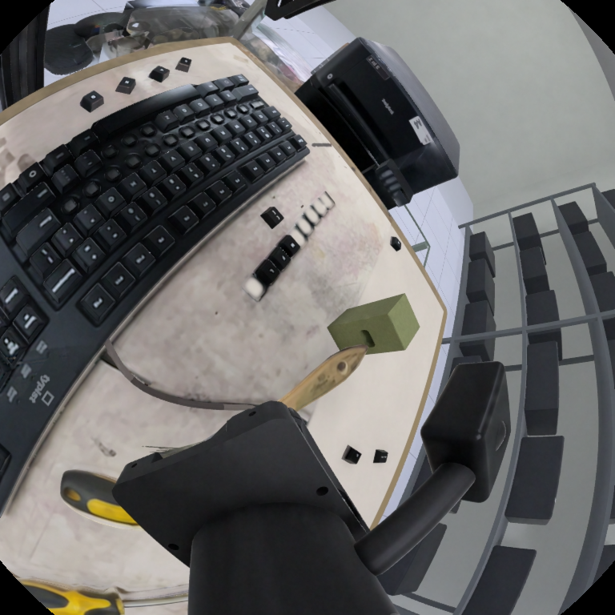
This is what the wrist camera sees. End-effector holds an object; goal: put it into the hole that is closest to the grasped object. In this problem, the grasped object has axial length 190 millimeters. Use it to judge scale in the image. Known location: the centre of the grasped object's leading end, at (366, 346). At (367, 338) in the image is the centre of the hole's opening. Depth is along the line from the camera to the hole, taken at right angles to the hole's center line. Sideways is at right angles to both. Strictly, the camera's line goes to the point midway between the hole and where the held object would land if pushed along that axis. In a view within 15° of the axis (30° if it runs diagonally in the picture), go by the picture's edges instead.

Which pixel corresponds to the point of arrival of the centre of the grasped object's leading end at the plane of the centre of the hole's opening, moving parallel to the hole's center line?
(372, 338)
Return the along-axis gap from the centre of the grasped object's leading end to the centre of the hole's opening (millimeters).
12
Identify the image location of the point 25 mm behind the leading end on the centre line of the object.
(346, 362)
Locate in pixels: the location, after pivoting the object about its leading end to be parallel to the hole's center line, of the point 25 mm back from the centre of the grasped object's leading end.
(350, 364)
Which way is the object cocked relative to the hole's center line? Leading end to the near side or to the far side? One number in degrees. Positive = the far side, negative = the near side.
-5
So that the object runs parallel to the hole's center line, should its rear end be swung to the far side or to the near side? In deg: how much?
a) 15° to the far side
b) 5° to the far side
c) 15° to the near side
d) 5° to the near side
d
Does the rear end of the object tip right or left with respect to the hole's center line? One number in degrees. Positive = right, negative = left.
-8
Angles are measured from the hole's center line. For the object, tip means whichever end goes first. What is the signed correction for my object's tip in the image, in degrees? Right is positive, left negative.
-8°
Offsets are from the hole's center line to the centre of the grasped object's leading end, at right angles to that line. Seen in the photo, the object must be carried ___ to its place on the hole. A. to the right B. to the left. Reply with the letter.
B
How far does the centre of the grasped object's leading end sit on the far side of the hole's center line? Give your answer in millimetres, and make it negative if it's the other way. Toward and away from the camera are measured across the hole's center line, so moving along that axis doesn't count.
-5
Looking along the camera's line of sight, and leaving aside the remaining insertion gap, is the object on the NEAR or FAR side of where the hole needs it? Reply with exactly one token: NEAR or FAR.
NEAR
